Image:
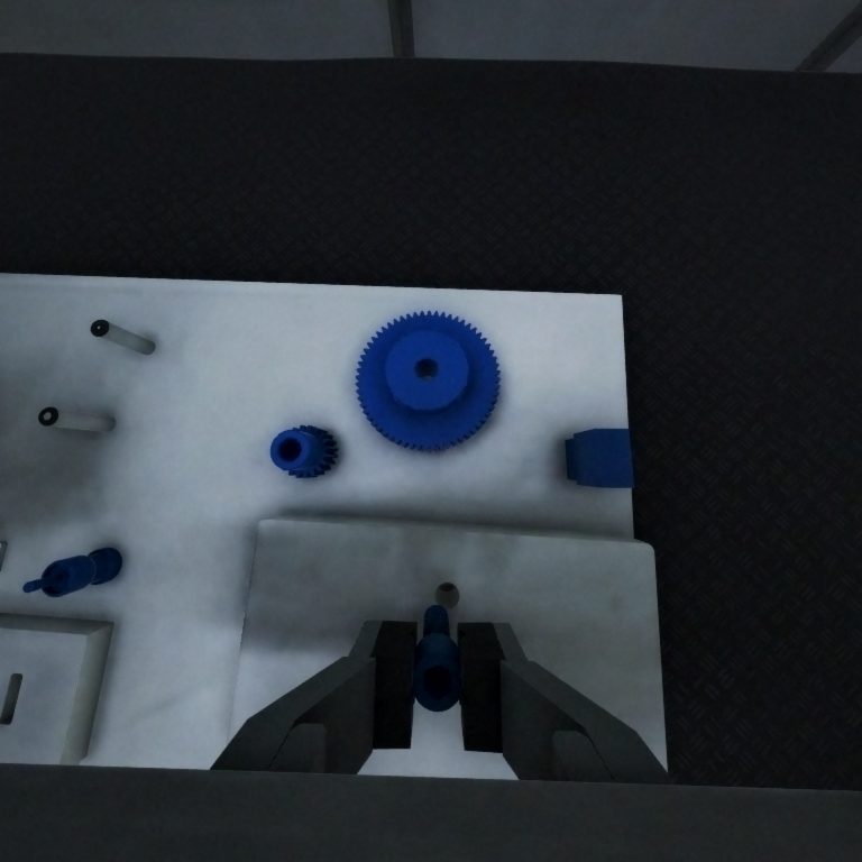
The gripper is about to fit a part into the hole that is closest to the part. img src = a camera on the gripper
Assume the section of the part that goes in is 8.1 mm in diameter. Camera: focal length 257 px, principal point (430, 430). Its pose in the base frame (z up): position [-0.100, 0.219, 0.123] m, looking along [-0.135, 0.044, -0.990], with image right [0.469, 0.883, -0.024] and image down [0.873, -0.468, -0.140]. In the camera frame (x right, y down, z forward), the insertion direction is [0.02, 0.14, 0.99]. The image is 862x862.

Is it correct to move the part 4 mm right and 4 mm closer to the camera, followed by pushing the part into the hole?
Yes. It's already straight, so go ahead.

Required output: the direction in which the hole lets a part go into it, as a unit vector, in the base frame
[0.00, 0.00, -1.00]

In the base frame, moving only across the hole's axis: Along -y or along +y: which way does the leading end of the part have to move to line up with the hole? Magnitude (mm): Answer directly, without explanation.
5 mm +y

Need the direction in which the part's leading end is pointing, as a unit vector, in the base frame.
[0.00, -0.02, -1.00]
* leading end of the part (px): (436, 616)
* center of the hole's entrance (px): (447, 595)
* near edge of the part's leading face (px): (435, 603)
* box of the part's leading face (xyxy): [424, 603, 448, 629]
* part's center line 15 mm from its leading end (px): (436, 646)
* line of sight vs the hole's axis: 25°
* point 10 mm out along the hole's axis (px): (448, 610)
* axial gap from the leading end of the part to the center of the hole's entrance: 6 mm
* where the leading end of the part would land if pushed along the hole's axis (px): (436, 606)
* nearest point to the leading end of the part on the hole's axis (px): (448, 604)
